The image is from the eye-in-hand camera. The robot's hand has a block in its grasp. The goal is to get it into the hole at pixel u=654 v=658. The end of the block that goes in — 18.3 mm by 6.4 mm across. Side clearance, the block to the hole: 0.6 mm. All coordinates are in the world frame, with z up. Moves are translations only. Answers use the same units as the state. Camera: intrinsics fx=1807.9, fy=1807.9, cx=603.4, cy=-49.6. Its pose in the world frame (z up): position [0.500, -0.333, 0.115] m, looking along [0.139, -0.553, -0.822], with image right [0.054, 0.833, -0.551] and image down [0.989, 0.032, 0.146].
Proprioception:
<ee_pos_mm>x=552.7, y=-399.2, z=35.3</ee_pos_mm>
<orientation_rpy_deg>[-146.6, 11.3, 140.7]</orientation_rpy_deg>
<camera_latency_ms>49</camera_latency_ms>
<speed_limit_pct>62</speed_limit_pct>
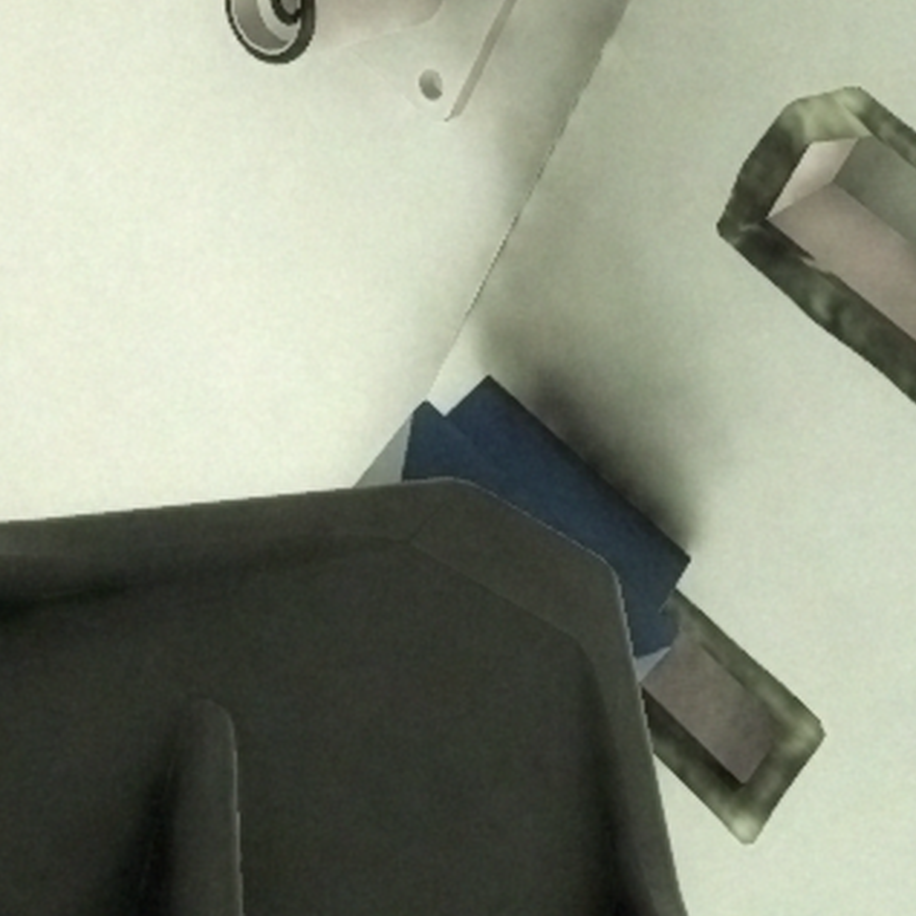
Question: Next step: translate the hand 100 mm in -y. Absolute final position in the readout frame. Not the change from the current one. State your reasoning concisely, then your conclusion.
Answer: Now at x=552.7, y=-399.2, z=35.3
Move by x=0.0, y=-100.0, z=0.0
x: 552.7 + 0.0 = 552.7
y: -399.2 - 100.0 = -499.2
z: 35.3 + 0.0 = 35.3
So: x=552.7, y=-499.2, z=35.3

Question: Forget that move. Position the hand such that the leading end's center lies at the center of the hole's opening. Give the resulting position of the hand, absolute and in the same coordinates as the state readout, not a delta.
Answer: x=564.8, y=-394.6, z=32.1
